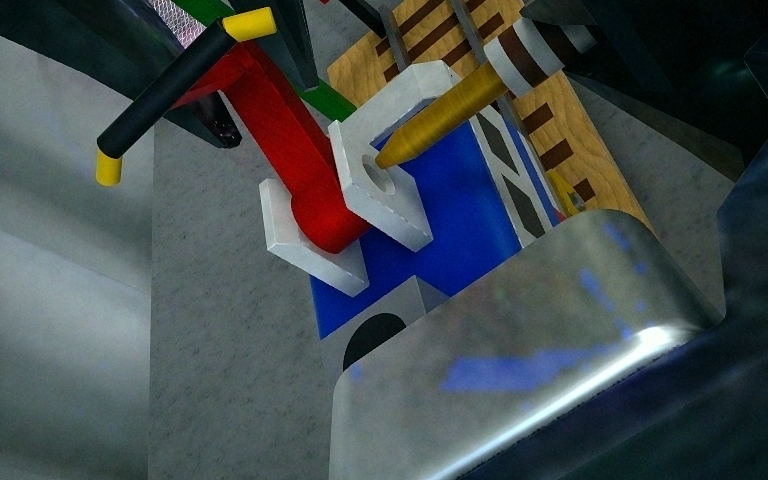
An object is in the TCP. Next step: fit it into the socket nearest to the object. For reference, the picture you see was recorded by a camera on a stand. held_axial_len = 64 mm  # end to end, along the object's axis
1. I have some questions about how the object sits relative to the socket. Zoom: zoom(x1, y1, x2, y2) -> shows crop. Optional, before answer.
zoom(360, 80, 500, 220)
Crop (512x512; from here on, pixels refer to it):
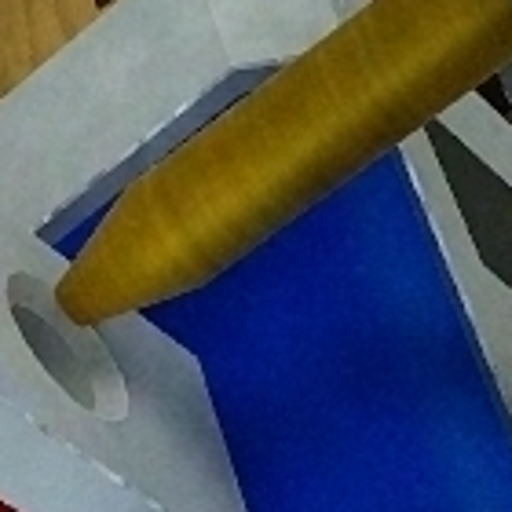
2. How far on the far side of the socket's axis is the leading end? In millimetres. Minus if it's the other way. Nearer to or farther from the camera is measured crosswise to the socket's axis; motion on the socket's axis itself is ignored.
4
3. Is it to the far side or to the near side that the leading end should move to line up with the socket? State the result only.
Near side
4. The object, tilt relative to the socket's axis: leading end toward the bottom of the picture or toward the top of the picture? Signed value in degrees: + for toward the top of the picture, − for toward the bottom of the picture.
1
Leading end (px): (70, 306)
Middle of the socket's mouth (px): (65, 347)
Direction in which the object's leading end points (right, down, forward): [-0.76, 0.53, 0.37]
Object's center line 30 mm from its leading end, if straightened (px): (440, 24)
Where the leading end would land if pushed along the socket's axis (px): (65, 310)
